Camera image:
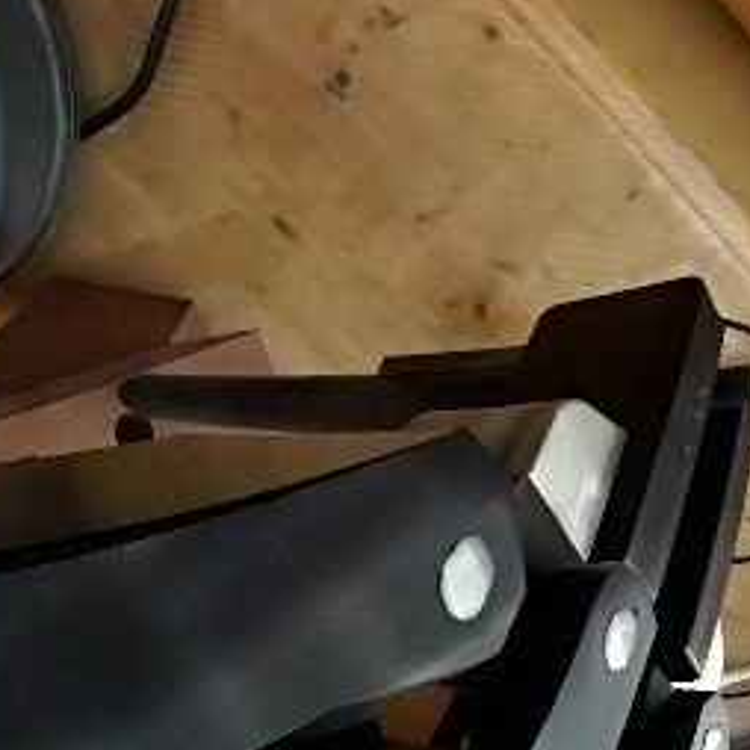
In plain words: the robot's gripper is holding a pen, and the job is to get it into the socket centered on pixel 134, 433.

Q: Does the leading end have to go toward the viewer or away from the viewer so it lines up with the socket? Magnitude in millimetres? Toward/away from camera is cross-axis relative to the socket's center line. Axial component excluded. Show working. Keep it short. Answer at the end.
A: Leading end at (121, 393), socket at (134, 433)
Gap along the axis ≈ 2.9 mm
Pushed straight in, it lands at (116, 393)
Its miss has a component of 16.1 px toward the viewer
Scale that way ≈ 3.8 px/mm
Offset = 16.1 / 3.8 = 4.2 mm
Final answer: Away, 4.2 mm
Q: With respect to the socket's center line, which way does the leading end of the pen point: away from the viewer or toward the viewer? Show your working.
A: If it were straight, the pen would be seen about 26° from end-on
It's seen about 28° from end-on
Its back end leans 28 - 26 = 2° away from the viewer, so its leading end points toward the viewer
Final answer: Toward
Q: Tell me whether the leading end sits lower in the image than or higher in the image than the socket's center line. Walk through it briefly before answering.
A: Leading end at (121, 393), socket at (134, 433)
Gap along the axis ≈ 2.9 mm
Pushed straight in, it lands at (116, 393)
Its miss has a component of 39.4 px toward the top of the picture
Scale that way ≈ 4.19 px/mm
Offset = 39.4 / 4.19 = 9.4 mm
Final answer: Higher
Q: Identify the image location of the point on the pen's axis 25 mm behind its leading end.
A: (179, 398)
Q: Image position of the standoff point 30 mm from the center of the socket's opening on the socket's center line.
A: (201, 435)
